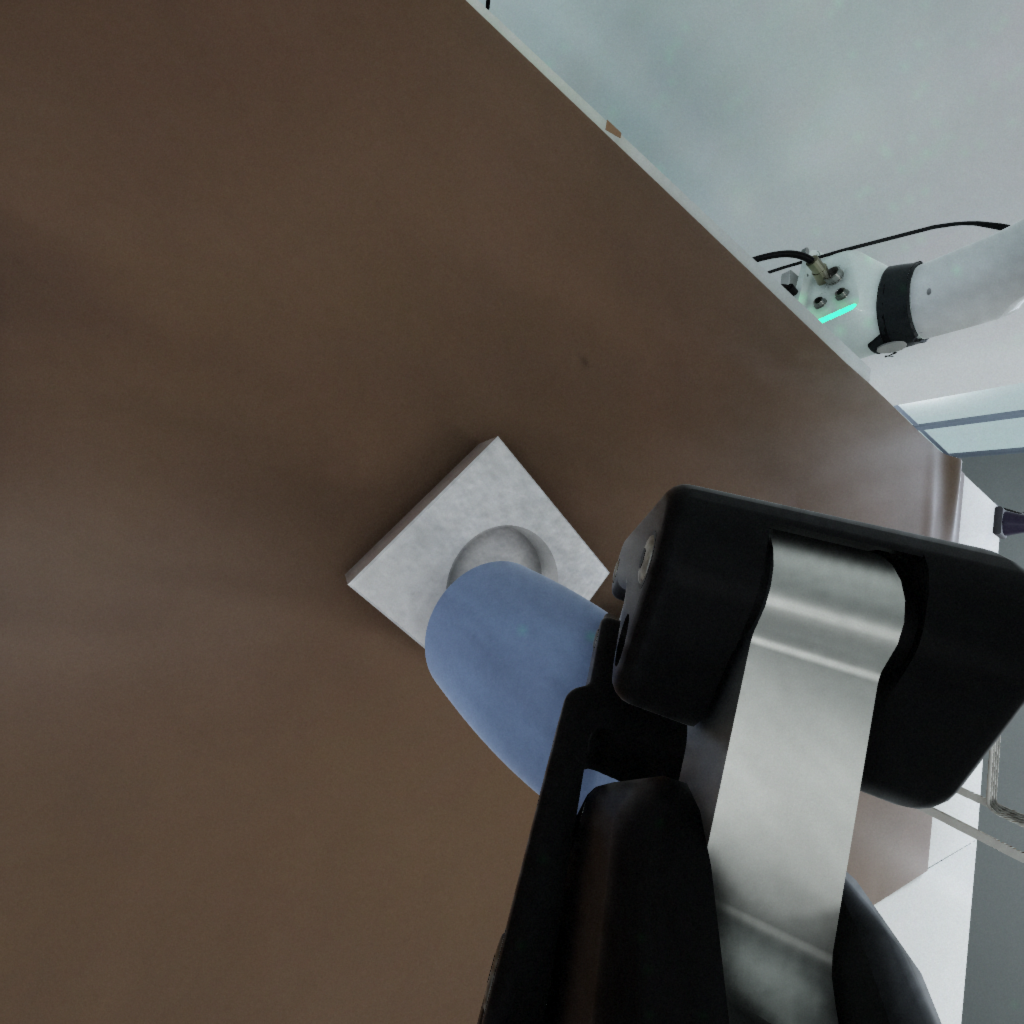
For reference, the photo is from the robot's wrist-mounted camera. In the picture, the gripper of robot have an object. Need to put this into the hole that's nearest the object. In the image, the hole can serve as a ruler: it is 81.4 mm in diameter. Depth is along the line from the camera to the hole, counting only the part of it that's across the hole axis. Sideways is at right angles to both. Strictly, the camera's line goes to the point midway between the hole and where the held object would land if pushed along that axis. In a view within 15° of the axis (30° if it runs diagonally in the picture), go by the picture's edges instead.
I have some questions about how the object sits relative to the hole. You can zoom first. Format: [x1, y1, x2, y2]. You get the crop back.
[250, 450, 570, 770]
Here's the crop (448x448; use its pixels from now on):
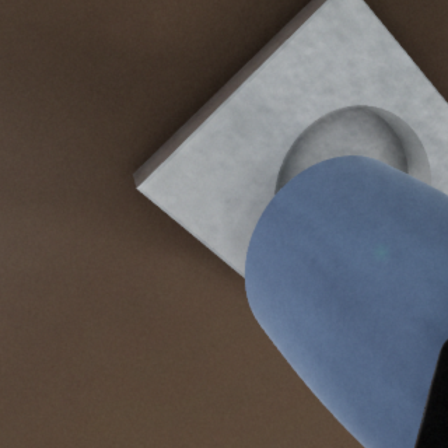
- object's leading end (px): (341, 252)
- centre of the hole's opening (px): (359, 192)
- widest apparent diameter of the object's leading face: 207 px
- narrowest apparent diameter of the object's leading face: 162 px
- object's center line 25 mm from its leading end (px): (374, 279)
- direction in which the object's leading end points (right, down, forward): [-0.51, -0.09, 0.86]
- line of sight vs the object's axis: 36°
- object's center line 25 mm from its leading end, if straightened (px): (370, 274)
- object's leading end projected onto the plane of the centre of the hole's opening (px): (313, 232)
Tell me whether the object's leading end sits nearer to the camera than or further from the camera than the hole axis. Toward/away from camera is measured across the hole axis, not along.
nearer
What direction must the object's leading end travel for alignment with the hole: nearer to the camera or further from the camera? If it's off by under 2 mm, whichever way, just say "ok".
further
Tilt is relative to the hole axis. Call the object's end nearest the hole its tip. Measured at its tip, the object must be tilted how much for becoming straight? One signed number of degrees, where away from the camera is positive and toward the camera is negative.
+5°
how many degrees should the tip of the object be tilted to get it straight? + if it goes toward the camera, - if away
-5°
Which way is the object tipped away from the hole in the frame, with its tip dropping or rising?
rising
